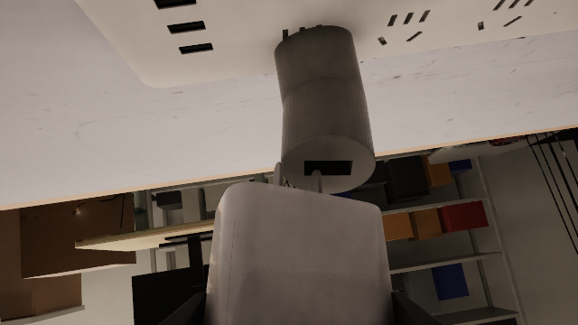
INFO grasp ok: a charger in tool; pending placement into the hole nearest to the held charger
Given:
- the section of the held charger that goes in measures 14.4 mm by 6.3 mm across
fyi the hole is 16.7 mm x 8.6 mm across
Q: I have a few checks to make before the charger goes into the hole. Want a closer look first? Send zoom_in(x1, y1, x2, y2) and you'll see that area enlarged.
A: zoom_in(180, 75, 430, 325)
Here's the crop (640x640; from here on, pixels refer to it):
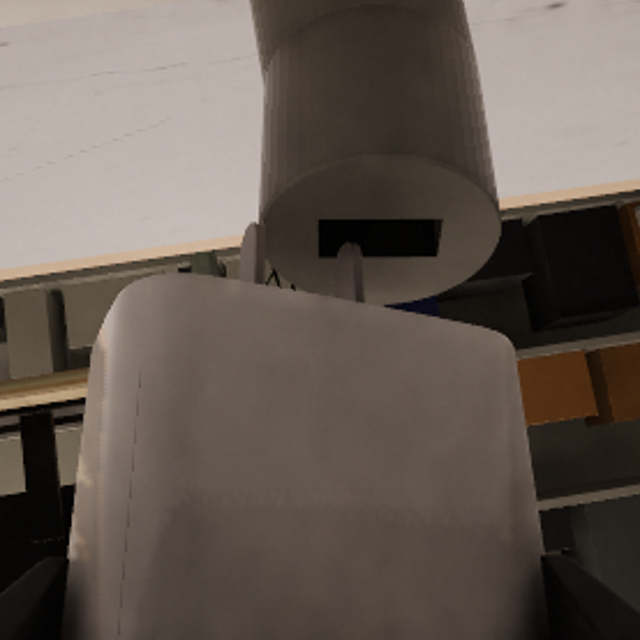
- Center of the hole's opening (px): [378, 238]
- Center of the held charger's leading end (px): [300, 236]
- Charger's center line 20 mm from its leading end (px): [302, 378]
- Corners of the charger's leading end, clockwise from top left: [254, 214], [359, 236], [343, 256], [241, 236]
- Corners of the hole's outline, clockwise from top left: [317, 219], [443, 218], [437, 257], [318, 257]
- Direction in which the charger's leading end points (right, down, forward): [0.00, -0.83, 0.56]
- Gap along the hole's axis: 5 mm
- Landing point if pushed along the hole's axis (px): [300, 208]
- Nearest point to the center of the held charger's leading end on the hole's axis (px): [380, 266]
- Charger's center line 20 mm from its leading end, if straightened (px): [299, 371]
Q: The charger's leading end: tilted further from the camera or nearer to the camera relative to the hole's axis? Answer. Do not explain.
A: Nearer
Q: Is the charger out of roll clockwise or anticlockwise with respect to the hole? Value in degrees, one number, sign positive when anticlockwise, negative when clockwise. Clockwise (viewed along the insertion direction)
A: -23
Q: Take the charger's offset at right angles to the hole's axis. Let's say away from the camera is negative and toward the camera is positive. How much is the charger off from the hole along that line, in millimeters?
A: +7 mm
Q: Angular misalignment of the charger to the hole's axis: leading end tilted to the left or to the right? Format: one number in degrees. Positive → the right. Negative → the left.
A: -1
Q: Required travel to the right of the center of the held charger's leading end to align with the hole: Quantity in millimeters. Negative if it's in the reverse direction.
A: 10
